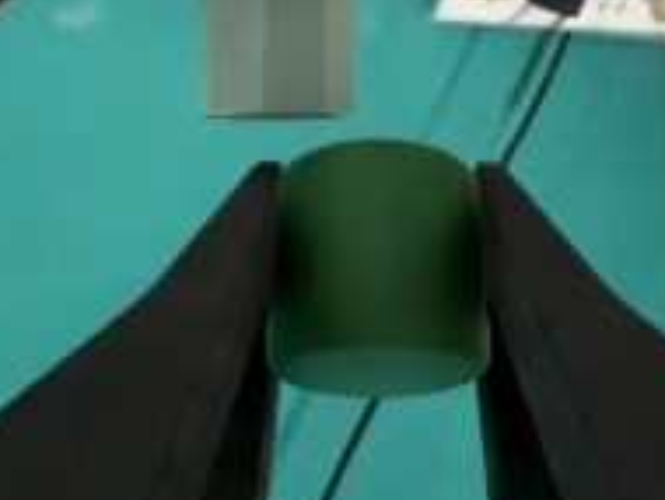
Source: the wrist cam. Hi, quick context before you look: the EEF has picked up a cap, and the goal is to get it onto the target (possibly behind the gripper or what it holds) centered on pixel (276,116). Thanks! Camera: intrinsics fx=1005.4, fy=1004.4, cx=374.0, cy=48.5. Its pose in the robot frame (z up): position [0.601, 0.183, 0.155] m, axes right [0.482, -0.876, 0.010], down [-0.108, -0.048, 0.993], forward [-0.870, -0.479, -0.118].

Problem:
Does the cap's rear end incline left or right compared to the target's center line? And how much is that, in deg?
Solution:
2° left

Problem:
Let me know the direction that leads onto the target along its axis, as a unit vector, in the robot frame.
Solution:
[0.00, 0.00, -1.00]

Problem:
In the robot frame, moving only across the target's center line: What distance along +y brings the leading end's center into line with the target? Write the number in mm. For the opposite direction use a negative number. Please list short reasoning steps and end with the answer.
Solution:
Move right ≈ -11.5 mm, along [0.44, -0.90, 0.00]
Move to the far side ≈ 1.3 mm, along [-0.90, -0.44, 0.00]
y: -11.5 × -0.9 + 1.3 × -0.44 = 9.8 mm
Answer: 9.8

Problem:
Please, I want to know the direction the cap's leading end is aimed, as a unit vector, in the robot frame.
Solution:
[-0.38, -0.22, -0.90]

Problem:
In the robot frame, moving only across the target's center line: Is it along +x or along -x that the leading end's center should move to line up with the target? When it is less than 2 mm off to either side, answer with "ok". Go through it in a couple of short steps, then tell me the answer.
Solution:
Move right ≈ -11.5 mm, along [0.44, -0.90, 0.00]
Move to the far side ≈ 1.3 mm, along [-0.90, -0.44, 0.00]
x: -11.5 × 0.44 + 1.3 × -0.9 = -6.2 mm
Answer: -x

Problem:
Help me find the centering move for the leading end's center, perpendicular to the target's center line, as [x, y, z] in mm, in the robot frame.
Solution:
[-6.2, 9.8, 0.0]

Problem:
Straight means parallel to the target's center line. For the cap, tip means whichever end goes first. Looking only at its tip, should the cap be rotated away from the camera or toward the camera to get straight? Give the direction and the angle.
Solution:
Toward the camera, 26°
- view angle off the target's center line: 87°
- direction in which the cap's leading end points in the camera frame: [0.00, -0.84, 0.54]
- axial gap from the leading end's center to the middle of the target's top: 7.2 mm
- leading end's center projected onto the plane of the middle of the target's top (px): (376, 115)
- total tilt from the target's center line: 26°
